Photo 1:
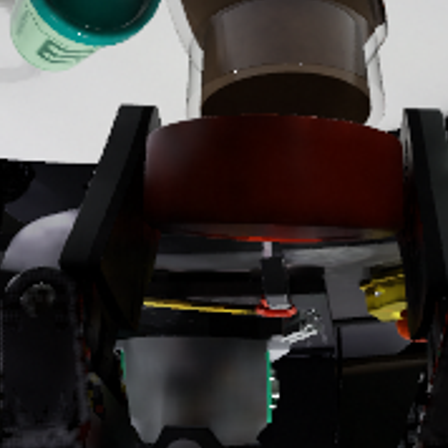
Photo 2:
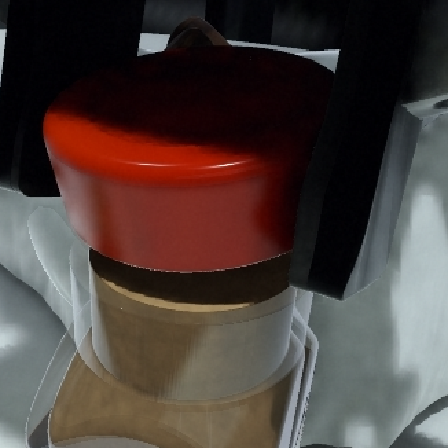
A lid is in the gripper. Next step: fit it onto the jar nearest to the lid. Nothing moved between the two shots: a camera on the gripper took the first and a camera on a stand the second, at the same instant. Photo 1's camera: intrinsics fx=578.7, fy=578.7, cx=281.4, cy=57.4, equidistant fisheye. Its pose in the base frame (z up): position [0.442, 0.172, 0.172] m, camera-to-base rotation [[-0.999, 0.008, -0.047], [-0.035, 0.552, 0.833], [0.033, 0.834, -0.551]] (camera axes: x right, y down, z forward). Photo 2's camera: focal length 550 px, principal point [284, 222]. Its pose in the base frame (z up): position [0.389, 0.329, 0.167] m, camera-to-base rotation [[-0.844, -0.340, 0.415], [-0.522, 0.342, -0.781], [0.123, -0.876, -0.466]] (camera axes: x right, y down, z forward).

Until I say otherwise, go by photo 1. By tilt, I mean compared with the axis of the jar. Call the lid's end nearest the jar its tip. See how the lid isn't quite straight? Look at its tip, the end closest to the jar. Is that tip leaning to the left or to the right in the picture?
Right

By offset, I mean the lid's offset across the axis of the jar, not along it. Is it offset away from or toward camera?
Toward

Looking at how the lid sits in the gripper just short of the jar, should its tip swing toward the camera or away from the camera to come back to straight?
Its tip should swing 12° away from the camera.

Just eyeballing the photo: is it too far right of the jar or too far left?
It's too far left.

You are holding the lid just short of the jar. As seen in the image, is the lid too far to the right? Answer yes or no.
No
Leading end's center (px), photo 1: [274, 148]
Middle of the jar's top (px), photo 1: [285, 117]
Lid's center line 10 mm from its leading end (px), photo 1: [272, 204]
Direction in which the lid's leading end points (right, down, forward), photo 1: [0.03, -0.93, 0.37]
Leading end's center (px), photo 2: [211, 182]
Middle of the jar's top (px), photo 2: [198, 247]
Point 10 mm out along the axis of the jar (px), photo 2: [201, 190]
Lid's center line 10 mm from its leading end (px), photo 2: [203, 126]
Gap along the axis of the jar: 8.8 mm
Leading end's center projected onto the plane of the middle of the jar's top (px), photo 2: [207, 230]
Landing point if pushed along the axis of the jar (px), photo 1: [273, 104]
